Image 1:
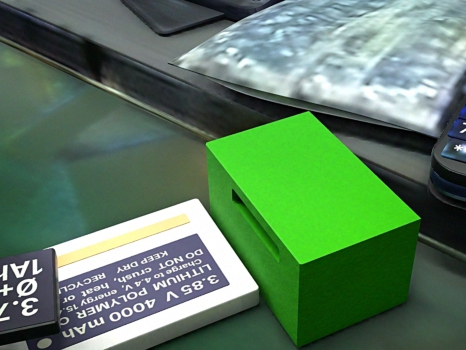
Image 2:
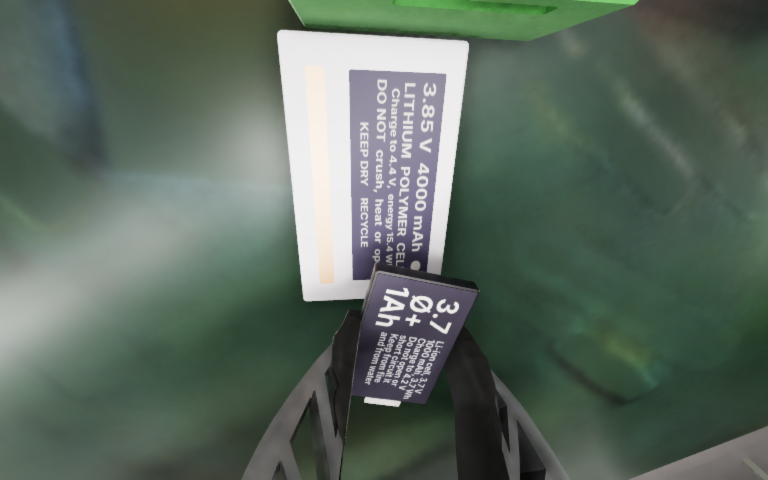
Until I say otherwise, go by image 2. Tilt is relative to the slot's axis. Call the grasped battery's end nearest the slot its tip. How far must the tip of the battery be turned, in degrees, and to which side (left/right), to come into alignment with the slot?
13 degrees, left
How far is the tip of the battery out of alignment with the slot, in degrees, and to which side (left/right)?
13 degrees, right
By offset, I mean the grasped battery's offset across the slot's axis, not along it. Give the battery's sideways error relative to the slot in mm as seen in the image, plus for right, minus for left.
-3.3 mm
